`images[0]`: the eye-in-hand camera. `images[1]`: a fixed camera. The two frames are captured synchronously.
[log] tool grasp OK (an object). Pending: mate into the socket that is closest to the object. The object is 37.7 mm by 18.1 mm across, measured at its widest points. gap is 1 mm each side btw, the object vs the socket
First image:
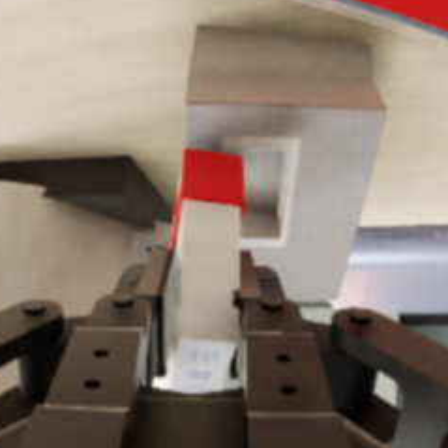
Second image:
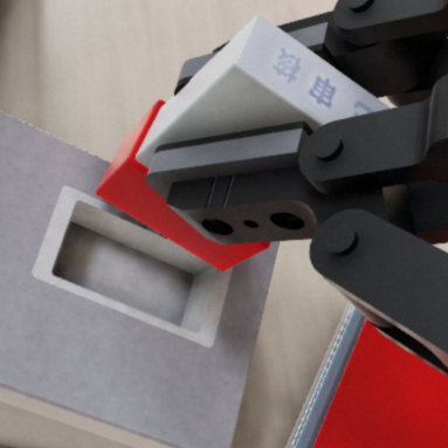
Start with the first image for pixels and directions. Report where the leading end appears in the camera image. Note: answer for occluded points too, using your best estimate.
(204, 197)
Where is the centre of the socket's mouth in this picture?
(256, 196)
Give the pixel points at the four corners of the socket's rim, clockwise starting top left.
(228, 147), (292, 148), (280, 238), (224, 238)
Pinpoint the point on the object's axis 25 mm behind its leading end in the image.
(202, 254)
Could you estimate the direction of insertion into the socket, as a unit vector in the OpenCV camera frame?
[0.00, -0.67, 0.74]
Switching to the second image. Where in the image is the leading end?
(174, 205)
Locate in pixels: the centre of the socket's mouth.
(139, 267)
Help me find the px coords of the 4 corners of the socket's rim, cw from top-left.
(76, 198), (218, 261), (199, 334), (50, 274)
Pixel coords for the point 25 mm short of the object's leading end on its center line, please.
(220, 168)
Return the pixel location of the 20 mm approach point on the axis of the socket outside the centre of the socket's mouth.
(173, 245)
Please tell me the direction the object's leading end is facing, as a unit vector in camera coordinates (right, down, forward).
[-0.43, 0.27, 0.86]
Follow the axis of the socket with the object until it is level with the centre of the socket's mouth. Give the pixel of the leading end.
(167, 210)
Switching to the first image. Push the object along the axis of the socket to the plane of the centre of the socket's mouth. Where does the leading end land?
(204, 189)
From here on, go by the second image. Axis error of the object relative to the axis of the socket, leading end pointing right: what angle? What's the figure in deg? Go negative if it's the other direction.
+1
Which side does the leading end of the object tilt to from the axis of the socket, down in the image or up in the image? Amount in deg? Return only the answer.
1° down
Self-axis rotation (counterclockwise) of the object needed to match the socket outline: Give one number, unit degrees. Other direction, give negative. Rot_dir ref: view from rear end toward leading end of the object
+9
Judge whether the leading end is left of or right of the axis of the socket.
Right
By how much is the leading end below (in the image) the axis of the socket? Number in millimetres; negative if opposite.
-15.9
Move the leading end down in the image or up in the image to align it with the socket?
Down
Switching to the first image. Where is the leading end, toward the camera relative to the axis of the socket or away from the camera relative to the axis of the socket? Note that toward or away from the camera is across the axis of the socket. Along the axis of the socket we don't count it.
Toward
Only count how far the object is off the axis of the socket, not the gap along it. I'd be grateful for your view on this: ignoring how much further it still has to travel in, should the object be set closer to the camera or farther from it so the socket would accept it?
farther
